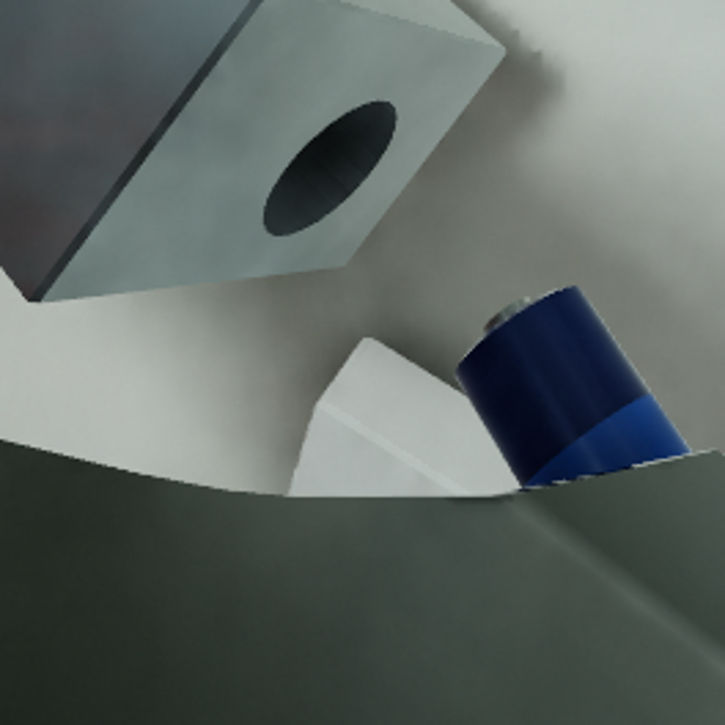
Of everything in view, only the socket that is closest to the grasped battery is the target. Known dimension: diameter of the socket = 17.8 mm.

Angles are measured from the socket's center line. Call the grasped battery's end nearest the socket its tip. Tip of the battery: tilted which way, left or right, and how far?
12° to the right
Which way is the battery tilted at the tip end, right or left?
Right
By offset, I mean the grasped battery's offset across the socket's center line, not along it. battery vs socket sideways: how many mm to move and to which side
2.1 mm, left
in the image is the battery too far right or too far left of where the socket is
too far right
